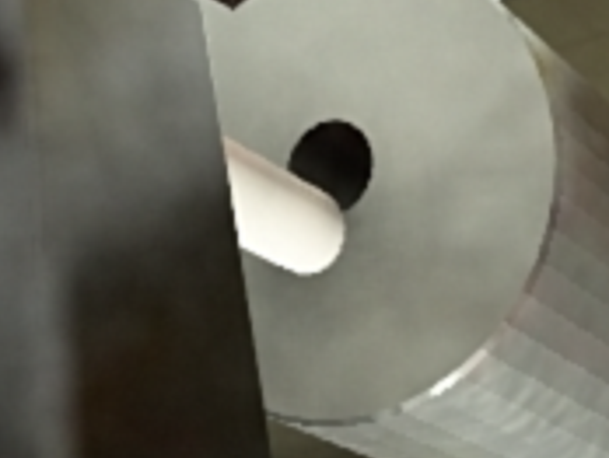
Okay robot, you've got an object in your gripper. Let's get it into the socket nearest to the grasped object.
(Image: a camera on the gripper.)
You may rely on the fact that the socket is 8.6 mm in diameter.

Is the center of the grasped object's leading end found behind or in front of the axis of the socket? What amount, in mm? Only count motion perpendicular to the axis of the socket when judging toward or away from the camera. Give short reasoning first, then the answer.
Leading end at (310, 232), socket at (329, 167)
Gap along the axis ≈ 5.7 mm
Pushed straight in, it lands at (344, 252)
Its miss has a component of 52.9 px toward the viewer
Scale that way ≈ 10.0 px/mm
Offset = 52.9 / 10.0 = 5.3 mm
So: in front, 5.3 mm
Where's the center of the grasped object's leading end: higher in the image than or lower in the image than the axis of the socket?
lower
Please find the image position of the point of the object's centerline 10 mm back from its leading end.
(246, 199)
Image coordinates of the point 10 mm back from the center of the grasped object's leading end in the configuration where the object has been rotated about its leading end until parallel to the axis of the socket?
(244, 195)
